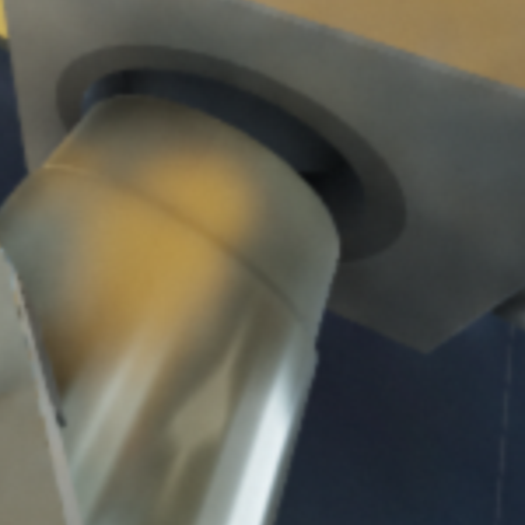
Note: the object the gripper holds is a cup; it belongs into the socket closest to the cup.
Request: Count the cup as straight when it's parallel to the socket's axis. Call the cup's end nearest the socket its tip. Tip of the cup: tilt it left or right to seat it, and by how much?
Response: Left by 6°
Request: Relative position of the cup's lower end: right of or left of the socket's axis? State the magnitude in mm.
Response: 0.1 mm right
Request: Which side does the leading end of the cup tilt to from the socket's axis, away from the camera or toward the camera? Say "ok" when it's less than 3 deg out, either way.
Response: ok
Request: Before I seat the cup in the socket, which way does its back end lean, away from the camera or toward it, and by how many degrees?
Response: Away from the camera, by 2 degrees.
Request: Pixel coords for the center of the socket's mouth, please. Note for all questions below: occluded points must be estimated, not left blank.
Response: (211, 163)
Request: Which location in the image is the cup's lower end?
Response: (205, 179)
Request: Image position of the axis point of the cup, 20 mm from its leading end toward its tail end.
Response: (152, 277)
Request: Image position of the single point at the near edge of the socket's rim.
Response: (240, 88)
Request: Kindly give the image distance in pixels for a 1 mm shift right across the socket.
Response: 5.8
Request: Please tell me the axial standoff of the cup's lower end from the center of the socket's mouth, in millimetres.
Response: 3.5
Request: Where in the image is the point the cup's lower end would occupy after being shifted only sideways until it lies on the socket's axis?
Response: (205, 179)
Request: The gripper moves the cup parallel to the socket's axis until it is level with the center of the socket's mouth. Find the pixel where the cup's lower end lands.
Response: (211, 163)
